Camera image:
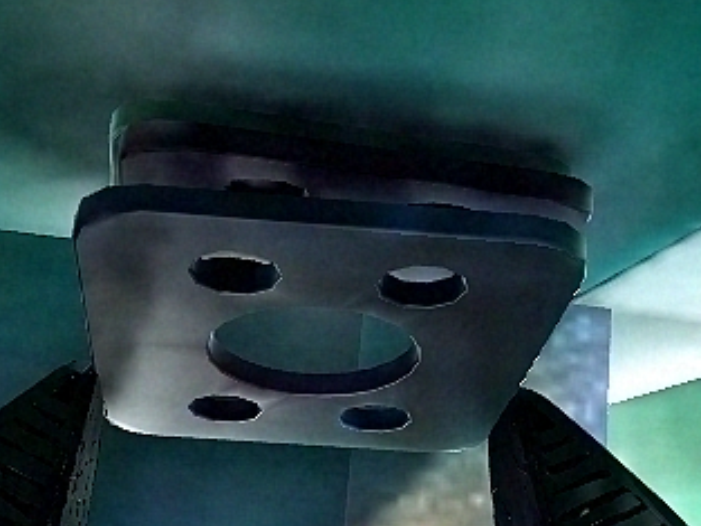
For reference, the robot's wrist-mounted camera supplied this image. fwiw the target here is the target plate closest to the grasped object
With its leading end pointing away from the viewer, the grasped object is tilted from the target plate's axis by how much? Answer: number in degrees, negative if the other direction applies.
15
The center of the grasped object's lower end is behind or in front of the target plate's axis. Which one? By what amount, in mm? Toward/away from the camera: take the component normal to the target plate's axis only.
7 mm in front
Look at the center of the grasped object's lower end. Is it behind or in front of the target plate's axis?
In front
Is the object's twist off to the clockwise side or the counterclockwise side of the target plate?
counterclockwise
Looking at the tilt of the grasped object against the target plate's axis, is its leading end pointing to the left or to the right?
Left
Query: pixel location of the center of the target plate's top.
(327, 243)
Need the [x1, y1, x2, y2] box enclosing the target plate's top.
[113, 138, 617, 312]
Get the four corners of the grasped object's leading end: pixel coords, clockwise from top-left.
(68, 178), (604, 220), (479, 436), (105, 412)
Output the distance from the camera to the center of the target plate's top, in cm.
15.3 cm
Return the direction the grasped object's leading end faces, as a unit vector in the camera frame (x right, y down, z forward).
[0.03, -0.87, 0.50]
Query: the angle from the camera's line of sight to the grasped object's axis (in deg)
64
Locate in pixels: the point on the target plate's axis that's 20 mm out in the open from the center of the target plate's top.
(312, 403)
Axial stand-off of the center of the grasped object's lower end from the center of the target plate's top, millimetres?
13 mm
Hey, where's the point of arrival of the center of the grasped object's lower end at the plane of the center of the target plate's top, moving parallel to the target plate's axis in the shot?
(323, 228)
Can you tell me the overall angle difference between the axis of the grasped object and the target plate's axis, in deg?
16
